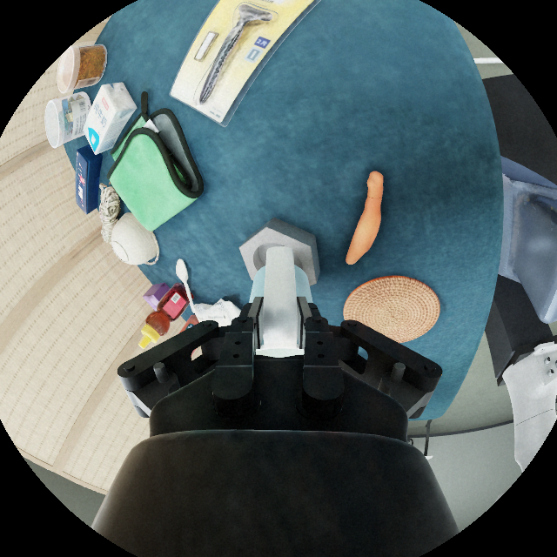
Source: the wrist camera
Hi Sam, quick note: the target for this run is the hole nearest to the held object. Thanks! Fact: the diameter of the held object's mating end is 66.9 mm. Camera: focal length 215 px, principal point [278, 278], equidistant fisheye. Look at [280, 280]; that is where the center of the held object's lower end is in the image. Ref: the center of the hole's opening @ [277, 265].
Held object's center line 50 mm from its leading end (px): [280, 316]
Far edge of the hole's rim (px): [269, 281]
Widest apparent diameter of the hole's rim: 53 px
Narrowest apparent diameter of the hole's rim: 38 px
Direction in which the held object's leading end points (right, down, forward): [0.01, -0.73, 0.68]
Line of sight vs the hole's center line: 44°
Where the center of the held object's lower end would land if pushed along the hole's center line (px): [287, 268]
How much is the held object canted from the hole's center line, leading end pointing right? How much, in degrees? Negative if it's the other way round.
-19
